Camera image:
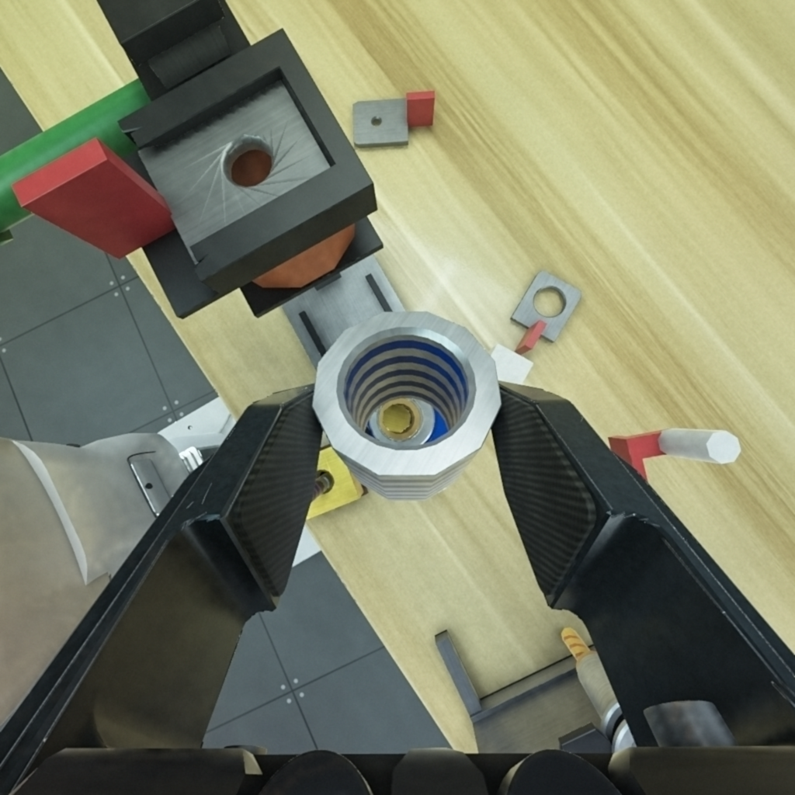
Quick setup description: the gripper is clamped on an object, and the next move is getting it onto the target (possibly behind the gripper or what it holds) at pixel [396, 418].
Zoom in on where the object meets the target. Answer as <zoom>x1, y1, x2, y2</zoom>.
<zoom>330, 310, 540, 520</zoom>
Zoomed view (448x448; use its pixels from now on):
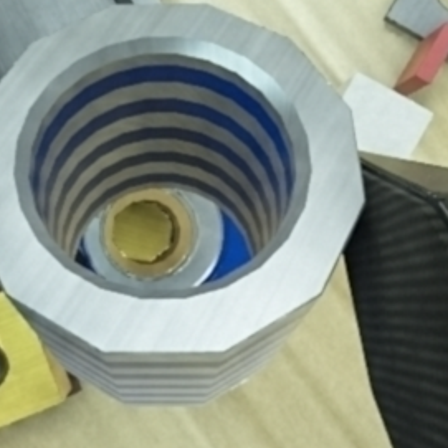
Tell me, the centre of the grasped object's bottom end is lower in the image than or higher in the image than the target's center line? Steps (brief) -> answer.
Leading end at [162, 271], target at [141, 231]
Gap along the axis ≈ 10.9 mm
Pushed straight on, it lands at [163, 268]
Its miss has a component of 36.3 px down in the image
Scale that way ≈ 5.12 px/mm
Offset = 36.3 / 5.12 = 7.1 mm
Answer: Lower
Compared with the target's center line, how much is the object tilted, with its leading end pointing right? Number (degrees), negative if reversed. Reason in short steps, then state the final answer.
Leading end at [162, 271]
30 mm back along its center line: [162, 203]
If it were straight, that would be at [159, 287]
The difference has a component of 2.1 px right
At about 7.43 px/mm, that's 2.1 / 7.43 = 0.3 mm
Its tail end leans asin(0.3 / 30) = 1° that way, so its leading end points left
Answer: -1
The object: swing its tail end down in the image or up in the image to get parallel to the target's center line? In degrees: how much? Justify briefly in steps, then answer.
Leading end at [162, 271]
30 mm back along its center line: [162, 203]
If it were straight, that would be at [159, 287]
The difference has a component of 83.3 px up in the image
At about 7.46 px/mm, that's 83.3 / 7.46 = 11.2 mm
Its tail end leans asin(11.2 / 30) = 22° that way, so its leading end points down in the image
Answer: Down, 22°
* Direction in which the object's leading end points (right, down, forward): [0.03, 0.43, 0.90]
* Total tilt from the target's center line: 22°
